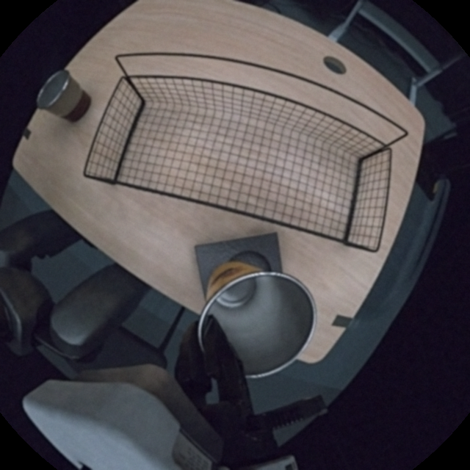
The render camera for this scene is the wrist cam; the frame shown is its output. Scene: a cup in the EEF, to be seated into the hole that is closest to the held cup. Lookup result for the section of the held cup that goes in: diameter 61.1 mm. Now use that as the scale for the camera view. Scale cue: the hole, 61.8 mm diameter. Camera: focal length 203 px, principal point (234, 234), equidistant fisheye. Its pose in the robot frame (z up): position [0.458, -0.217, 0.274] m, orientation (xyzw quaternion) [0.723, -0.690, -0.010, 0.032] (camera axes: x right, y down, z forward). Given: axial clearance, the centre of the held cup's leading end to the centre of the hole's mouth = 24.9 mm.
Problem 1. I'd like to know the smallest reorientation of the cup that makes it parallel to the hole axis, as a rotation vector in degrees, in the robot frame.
[-8, -1, 0]

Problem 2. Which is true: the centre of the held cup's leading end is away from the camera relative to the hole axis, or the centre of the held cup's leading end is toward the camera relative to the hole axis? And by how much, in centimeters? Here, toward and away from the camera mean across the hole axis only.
0.37 cm away

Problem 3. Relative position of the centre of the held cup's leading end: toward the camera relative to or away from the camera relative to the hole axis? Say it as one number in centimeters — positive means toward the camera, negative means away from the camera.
-0.37

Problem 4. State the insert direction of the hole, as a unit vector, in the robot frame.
[0.00, 0.00, -1.00]

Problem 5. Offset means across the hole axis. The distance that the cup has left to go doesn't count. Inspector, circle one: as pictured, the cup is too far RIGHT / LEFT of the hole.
Left

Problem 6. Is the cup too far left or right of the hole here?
left

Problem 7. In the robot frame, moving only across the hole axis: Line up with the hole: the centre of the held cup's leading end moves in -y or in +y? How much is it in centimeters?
1.90 cm -y

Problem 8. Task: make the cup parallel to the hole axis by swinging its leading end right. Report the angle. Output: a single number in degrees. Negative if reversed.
+8

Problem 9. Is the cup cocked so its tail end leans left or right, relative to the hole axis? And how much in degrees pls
8° right

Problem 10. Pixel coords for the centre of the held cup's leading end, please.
(233, 285)

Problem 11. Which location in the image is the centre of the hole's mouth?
(248, 274)

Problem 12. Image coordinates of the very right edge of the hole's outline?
(271, 268)

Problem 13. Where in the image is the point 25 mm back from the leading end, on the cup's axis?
(237, 292)

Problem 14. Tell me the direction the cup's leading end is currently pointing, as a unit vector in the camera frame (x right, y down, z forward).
[-0.17, -0.04, 0.98]

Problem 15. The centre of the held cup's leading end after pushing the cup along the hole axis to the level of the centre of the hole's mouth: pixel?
(233, 280)

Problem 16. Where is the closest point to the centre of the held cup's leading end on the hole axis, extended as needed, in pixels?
(250, 279)
